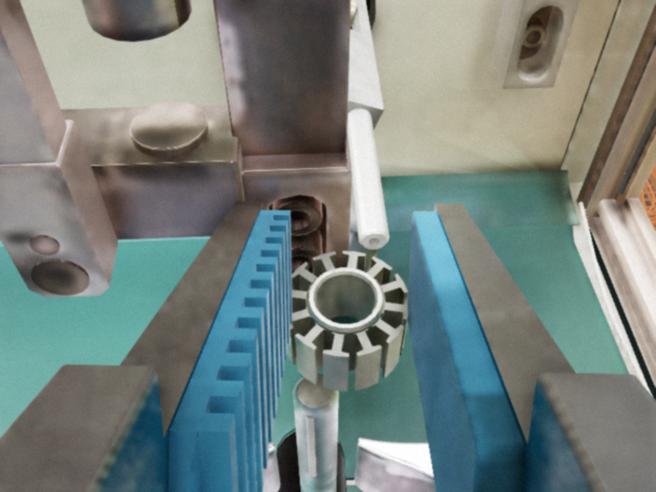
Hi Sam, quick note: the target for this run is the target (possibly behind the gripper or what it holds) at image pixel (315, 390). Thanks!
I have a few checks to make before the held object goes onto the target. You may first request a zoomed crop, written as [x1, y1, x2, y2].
[250, 270, 430, 450]
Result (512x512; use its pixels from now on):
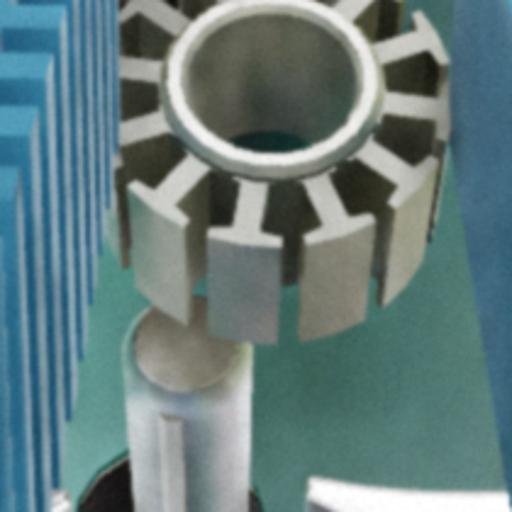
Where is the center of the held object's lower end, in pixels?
(268, 200)
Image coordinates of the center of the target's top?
(187, 341)
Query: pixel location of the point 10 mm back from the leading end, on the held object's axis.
(271, 93)
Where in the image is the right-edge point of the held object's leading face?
(436, 201)
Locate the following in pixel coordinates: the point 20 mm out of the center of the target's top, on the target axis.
(181, 140)
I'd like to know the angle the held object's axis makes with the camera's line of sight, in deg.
31°
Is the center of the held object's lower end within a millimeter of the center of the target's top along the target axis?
no
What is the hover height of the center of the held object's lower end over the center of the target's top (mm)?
11 mm
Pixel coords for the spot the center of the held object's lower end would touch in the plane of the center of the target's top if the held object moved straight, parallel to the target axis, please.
(264, 309)
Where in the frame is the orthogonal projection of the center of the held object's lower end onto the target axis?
(184, 234)
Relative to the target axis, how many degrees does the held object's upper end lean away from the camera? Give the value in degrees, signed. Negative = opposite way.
-1
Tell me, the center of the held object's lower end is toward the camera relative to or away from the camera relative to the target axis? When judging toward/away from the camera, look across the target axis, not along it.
away
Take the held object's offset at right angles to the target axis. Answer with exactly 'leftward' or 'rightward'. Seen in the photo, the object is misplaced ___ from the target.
rightward
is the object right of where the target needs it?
yes
